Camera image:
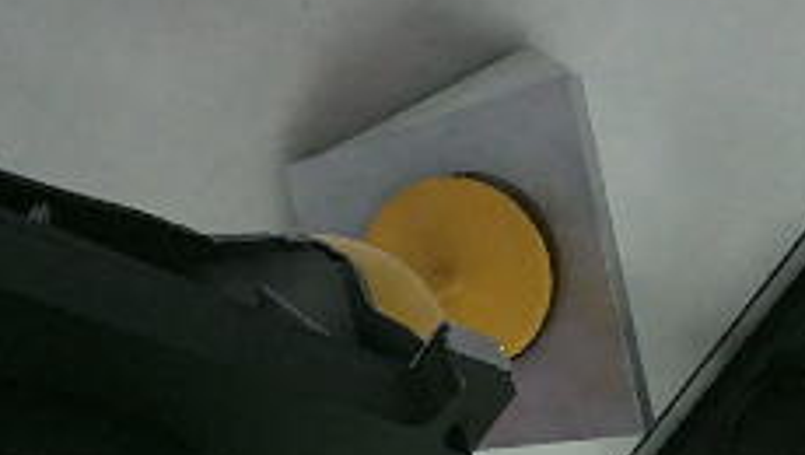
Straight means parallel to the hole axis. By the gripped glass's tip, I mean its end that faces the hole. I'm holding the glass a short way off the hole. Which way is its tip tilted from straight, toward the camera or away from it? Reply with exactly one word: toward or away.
away
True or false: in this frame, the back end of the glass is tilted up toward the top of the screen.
False
